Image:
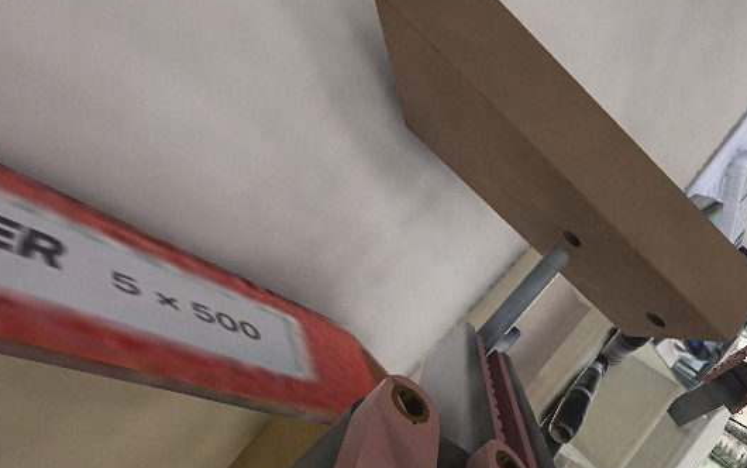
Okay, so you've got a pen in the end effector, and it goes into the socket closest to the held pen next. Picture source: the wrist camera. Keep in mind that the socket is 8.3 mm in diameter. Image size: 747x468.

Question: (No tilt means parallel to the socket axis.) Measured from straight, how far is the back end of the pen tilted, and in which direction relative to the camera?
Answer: 5°, away from the camera

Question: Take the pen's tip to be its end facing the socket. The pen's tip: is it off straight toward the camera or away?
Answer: Toward, by 5°.

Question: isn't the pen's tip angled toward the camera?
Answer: yes
